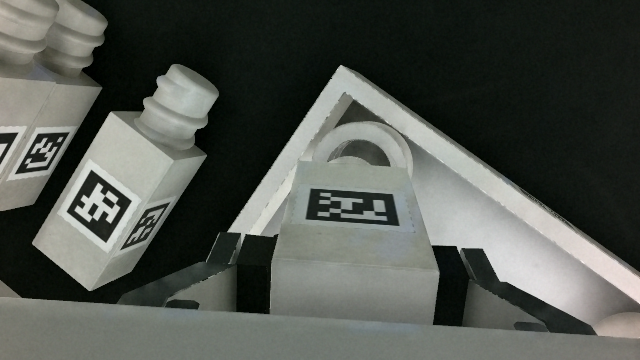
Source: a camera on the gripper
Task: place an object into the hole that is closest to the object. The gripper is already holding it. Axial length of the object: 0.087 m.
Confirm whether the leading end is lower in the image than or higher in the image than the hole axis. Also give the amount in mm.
Lower, 2.9 mm
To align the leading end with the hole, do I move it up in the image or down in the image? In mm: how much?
Up, 2.9 mm
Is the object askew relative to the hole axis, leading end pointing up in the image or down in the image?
Up
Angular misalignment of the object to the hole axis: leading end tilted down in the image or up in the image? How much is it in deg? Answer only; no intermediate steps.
Up, 12°
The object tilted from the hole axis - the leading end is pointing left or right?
Left
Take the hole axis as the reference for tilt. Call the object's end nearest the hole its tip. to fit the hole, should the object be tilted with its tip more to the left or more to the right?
right
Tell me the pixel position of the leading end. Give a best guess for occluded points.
[348, 185]
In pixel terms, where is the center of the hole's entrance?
[360, 174]
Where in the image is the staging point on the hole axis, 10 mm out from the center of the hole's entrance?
[355, 178]
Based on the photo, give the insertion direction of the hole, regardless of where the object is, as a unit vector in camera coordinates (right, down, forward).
[0.22, -0.11, 0.97]
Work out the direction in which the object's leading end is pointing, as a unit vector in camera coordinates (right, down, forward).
[0.04, -0.31, 0.95]
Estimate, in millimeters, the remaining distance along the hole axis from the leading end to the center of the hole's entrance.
Hard to tell when looking along the axis: probably 2 to 23 mm. A side view would settle it.
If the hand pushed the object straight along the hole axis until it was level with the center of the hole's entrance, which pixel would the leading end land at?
[351, 183]
